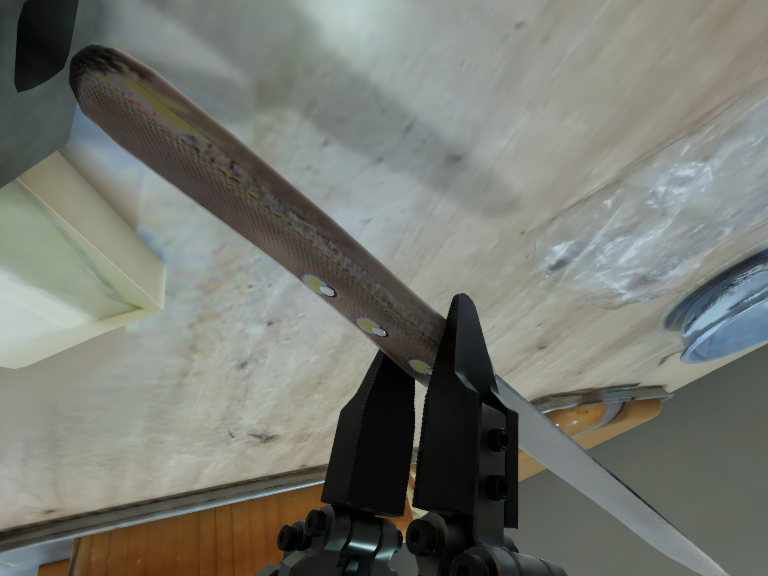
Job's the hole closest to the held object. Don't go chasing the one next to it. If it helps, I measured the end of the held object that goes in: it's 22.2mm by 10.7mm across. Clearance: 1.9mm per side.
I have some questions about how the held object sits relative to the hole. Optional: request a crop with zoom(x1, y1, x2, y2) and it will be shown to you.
zoom(0, 0, 470, 470)
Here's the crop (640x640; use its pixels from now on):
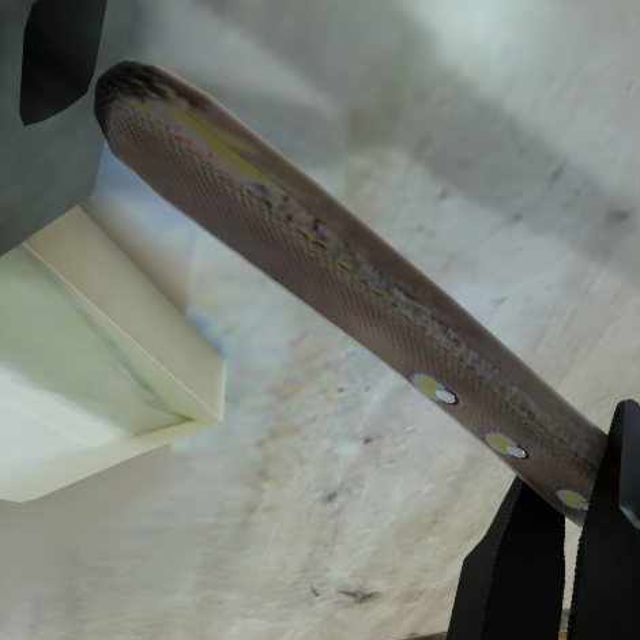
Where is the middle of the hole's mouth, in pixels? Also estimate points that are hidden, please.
(63, 55)
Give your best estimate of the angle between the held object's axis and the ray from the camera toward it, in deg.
71°
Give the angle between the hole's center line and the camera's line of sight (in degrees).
67°
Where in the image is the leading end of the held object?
(110, 90)
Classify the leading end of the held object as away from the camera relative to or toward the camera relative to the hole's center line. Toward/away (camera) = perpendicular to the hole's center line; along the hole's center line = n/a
away
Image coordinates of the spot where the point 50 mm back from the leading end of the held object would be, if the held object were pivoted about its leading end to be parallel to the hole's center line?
(371, 305)
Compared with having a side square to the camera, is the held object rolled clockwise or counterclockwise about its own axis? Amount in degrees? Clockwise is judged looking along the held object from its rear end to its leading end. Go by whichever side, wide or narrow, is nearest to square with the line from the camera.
clockwise, 31°
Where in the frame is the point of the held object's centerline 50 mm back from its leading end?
(374, 302)
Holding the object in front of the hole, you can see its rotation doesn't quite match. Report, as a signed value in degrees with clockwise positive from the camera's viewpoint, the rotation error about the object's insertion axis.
-8 degrees
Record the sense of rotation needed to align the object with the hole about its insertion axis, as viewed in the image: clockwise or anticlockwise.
clockwise
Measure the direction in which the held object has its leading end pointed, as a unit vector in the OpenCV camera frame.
[-0.71, -0.59, -0.37]
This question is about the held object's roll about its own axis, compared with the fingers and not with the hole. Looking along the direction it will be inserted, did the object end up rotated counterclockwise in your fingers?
Yes
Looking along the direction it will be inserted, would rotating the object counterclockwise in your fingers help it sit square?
No
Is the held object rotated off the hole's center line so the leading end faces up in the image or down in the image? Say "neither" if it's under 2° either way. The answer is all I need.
neither
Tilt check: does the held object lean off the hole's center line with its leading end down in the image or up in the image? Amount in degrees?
down, 1°
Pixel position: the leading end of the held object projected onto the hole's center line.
(99, 85)
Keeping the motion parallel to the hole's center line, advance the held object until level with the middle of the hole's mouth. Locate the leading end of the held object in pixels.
(75, 61)
